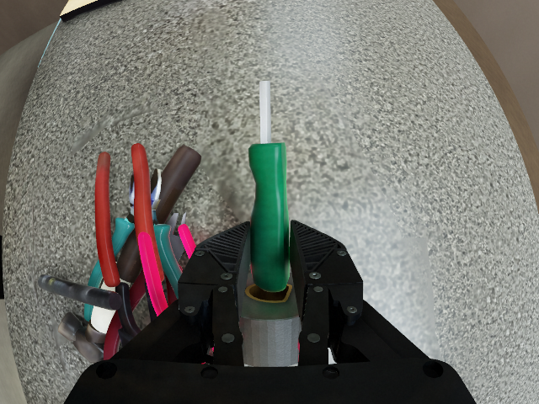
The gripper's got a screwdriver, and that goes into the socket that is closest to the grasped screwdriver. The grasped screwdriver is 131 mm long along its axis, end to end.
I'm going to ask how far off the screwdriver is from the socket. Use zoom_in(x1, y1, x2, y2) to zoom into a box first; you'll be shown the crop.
zoom_in(180, 130, 360, 310)
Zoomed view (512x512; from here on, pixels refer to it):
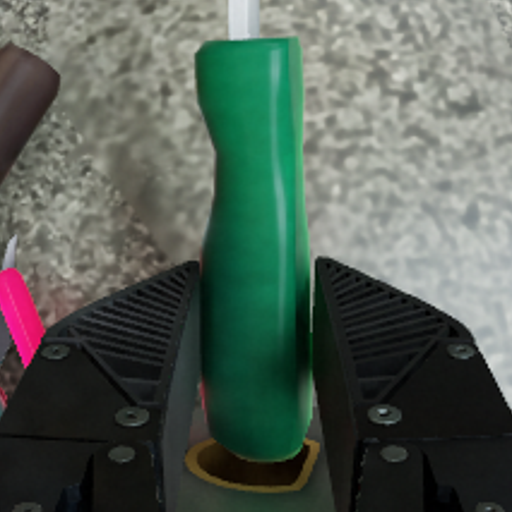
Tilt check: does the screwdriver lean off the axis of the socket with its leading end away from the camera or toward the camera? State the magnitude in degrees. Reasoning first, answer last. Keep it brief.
If it were straight, the screwdriver would be seen about 63° from end-on
It's seen about 58° from end-on
Its rear end leans 63 - 58 = 5° toward the camera, so its leading end points away from the camera
Final answer: away, 5 degrees
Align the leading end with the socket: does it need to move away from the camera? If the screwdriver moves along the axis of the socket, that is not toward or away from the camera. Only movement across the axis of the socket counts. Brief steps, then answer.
Leading end at (264, 450), socket at (257, 459)
Gap along the axis ≈ 4.6 mm
Pushed straight in, it lands at (264, 467)
Its miss has a component of 7.7 px toward the camera
Scale that way ≈ 1.9 px/mm
Offset = 7.7 / 1.9 = 4.1 mm
Final answer: yes
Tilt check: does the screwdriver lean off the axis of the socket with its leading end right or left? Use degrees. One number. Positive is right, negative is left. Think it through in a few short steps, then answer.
Leading end at (264, 450)
50 mm back along its center line: (257, 250)
If it were straight, that would be at (261, 244)
The difference has a component of 4.1 px left
At about 4.65 px/mm, that's 4.1 / 4.65 = 0.9 mm
Its rear end leans asin(0.9 / 50) = 1° that way, so its leading end points right
Final answer: 1
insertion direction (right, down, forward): [0.01, 0.99, 0.15]
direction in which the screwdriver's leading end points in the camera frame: [0.03, 0.97, 0.24]
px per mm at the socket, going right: 4.1
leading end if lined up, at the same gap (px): (257, 443)
